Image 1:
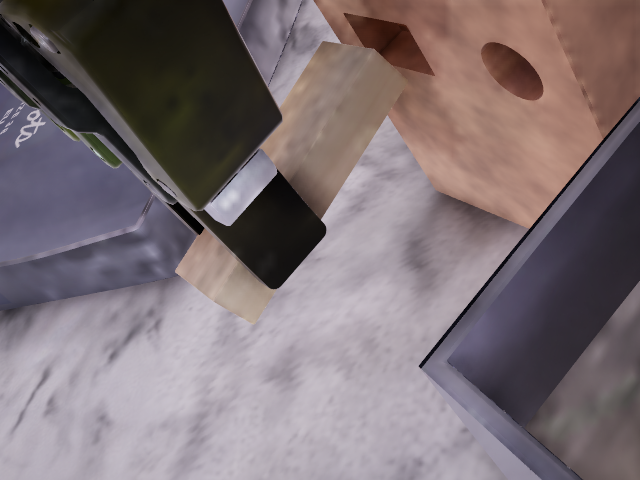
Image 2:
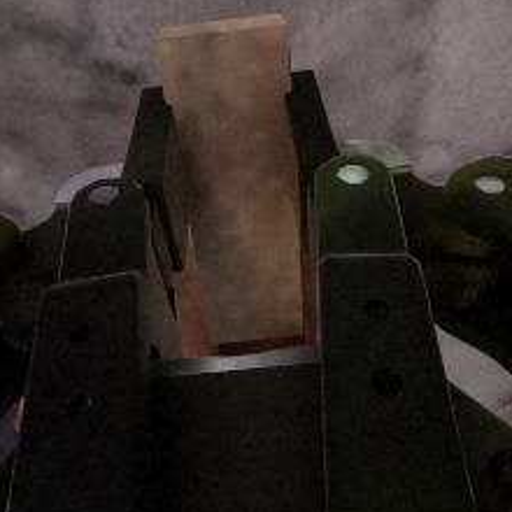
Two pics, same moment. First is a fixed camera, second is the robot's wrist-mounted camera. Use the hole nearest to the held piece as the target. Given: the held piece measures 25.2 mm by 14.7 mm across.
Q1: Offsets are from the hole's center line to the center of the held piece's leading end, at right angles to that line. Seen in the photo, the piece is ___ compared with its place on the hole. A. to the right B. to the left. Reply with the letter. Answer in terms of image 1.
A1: B
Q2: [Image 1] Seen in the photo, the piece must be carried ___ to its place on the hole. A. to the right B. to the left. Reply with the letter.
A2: A
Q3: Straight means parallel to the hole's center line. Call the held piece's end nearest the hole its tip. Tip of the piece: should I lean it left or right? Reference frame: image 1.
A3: Right.
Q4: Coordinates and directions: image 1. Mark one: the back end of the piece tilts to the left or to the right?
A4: right
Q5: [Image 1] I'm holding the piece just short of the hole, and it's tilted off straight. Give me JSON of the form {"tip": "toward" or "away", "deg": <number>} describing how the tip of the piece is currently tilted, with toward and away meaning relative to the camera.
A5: {"tip": "toward", "deg": 6}
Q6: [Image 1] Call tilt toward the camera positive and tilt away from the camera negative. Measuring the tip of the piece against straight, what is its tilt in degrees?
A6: +6°
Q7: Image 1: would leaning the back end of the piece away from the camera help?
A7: no
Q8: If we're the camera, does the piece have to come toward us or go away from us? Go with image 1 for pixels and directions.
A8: away from us
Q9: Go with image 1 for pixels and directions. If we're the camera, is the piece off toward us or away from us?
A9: toward us
